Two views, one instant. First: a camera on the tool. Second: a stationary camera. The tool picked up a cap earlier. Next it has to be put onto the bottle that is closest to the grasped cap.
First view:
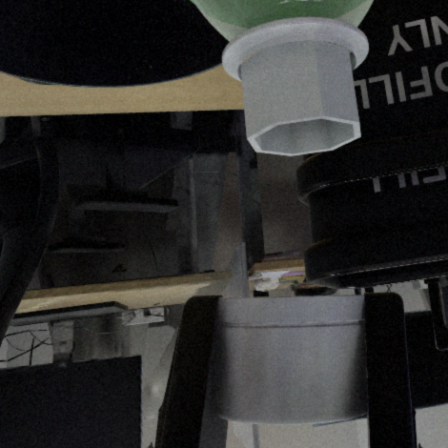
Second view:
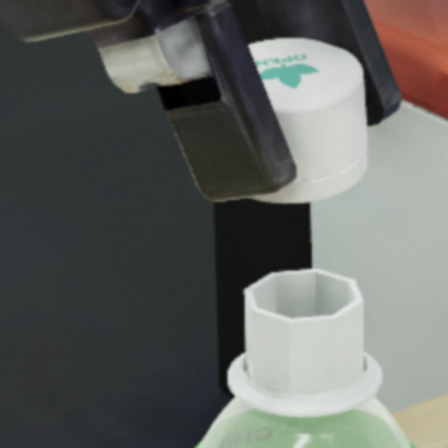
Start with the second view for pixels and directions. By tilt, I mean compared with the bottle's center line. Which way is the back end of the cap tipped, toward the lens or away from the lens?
Toward the lens
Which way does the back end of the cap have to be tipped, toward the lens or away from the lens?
Away from the lens
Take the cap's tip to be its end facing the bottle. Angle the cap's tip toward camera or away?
toward
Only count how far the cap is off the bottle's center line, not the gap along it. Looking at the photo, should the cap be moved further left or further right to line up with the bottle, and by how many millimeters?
Further right, 2.0 mm
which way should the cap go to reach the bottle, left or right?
right
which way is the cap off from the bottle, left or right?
left
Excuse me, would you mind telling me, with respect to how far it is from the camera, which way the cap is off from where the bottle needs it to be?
Too near the camera
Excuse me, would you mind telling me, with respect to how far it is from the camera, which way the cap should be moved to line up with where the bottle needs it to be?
Farther from the camera
